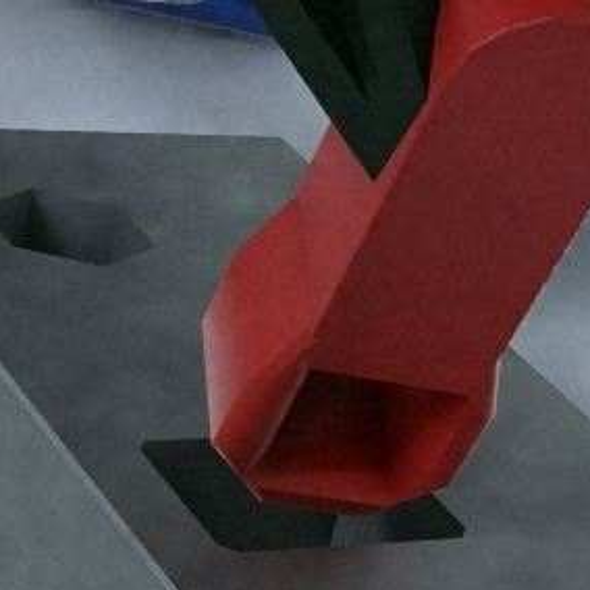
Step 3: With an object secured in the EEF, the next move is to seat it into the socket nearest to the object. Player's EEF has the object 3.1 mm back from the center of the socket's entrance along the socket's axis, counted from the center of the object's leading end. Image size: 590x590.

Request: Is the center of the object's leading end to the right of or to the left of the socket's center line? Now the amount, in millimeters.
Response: 0.9 mm left
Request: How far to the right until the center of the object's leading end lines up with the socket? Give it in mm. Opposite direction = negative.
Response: 0.9
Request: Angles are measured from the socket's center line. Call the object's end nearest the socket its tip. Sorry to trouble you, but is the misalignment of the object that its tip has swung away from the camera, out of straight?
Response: Yes
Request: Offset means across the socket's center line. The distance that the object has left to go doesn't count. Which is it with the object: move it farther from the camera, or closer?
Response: Move it closer to the camera, 1.8 mm.
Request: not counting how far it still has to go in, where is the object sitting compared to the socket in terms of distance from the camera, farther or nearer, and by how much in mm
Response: farther, 1.8 mm
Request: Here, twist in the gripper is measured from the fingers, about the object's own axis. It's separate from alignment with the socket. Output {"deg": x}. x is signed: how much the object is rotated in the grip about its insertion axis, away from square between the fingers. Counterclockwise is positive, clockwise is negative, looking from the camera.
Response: {"deg": -11}
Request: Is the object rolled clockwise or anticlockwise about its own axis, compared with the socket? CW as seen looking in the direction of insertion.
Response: Clockwise
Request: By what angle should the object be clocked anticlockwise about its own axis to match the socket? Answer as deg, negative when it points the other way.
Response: 16
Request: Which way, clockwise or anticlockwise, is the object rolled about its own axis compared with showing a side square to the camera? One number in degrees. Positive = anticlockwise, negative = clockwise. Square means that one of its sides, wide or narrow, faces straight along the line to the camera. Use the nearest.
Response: 26
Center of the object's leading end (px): (302, 446)
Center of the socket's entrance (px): (303, 489)
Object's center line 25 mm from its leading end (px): (405, 258)
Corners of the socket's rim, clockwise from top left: (132, 441), (372, 431), (474, 537), (224, 553)
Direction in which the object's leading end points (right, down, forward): [-0.34, 0.61, 0.71]
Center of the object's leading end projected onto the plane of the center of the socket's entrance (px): (295, 477)
